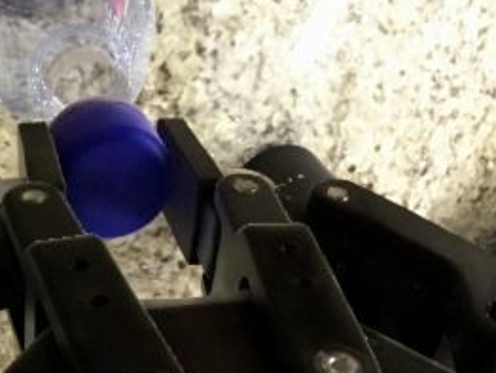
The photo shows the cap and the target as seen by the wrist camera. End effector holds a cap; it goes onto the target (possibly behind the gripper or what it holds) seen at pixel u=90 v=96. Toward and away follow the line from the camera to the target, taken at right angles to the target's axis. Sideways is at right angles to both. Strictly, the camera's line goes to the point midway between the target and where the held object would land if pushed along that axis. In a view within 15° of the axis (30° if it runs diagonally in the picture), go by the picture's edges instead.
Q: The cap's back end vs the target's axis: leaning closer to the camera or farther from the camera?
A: Closer
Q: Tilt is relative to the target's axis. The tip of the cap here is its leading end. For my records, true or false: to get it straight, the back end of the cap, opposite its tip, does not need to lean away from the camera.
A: False
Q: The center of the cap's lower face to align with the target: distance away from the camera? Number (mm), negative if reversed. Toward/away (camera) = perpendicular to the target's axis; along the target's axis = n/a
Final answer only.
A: -4.3
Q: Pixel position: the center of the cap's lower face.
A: [98, 151]
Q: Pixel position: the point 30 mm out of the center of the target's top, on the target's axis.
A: [110, 144]
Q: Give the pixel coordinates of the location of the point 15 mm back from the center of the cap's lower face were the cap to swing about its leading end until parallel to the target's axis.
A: [109, 180]
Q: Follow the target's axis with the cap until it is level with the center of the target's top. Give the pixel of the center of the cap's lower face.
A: [84, 113]
